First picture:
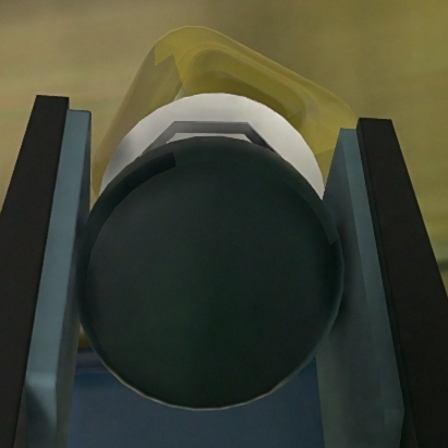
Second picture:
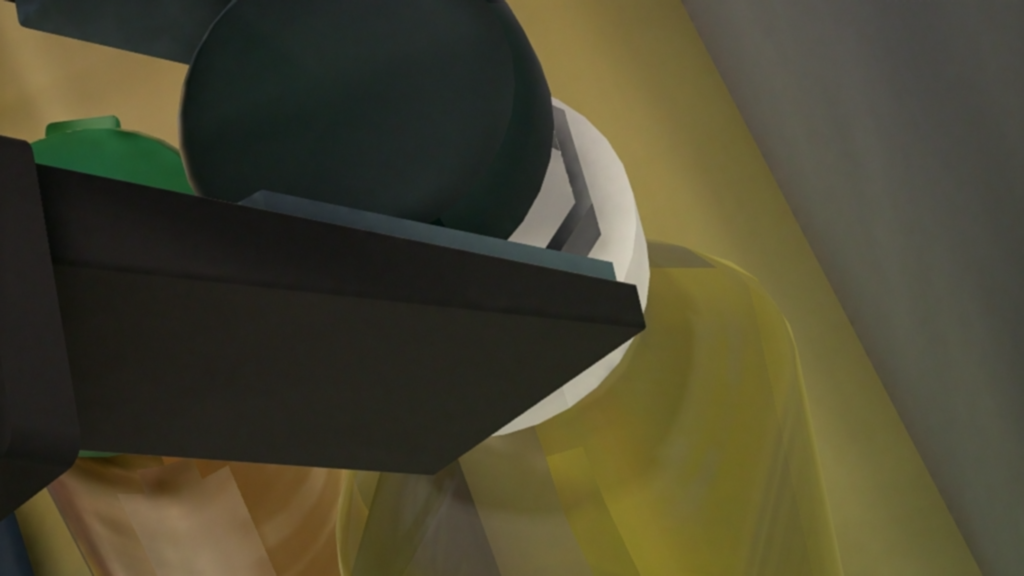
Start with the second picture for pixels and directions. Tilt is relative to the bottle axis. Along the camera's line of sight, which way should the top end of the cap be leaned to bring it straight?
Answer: Away from the camera

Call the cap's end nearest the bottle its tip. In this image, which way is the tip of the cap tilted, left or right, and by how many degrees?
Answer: Right, 4.7 degrees

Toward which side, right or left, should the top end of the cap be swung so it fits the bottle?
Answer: right

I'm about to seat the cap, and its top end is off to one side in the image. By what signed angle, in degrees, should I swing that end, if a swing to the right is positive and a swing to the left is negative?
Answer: 4.7°

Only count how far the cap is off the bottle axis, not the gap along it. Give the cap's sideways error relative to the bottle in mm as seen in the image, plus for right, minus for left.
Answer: -4 mm
